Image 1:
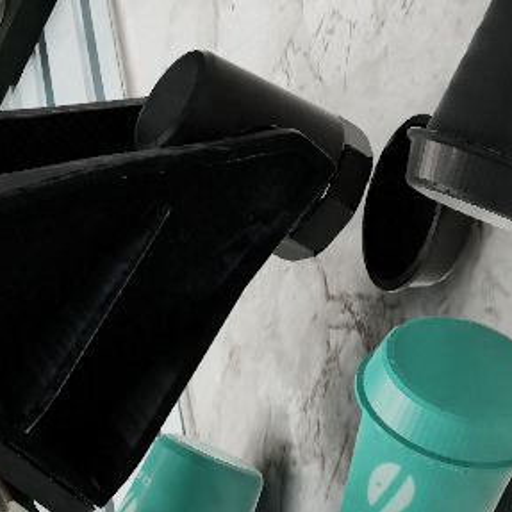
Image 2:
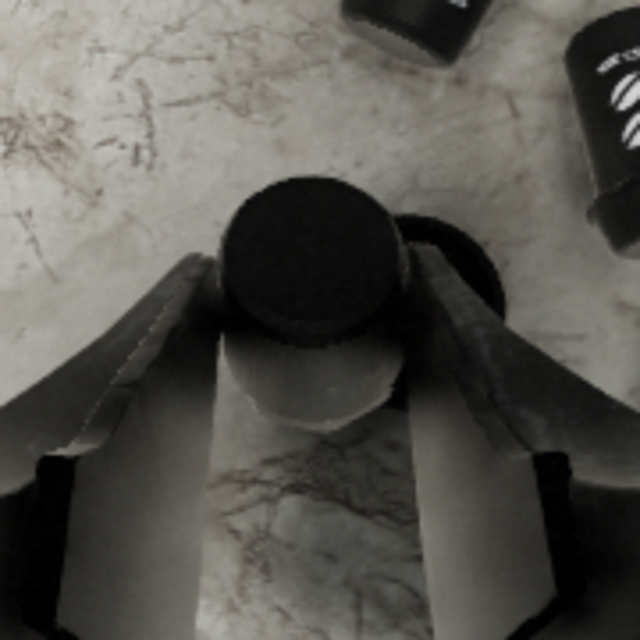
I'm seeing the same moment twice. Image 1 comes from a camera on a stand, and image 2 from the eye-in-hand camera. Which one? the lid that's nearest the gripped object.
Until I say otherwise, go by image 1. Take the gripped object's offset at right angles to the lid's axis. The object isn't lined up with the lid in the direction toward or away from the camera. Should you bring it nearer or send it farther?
Nearer
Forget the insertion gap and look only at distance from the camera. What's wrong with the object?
Too far from the camera.
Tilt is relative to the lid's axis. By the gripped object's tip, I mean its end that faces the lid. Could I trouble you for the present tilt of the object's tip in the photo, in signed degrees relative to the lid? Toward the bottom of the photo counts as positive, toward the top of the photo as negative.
+16°
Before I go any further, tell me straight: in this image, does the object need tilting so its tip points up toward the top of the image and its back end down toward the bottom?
Yes
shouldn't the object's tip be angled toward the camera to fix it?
yes
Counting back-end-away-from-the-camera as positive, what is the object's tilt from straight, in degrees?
-3 degrees
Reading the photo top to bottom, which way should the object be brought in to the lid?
Toward the top
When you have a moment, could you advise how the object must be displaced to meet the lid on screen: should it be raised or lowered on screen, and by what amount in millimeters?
Raised, 2.7 mm
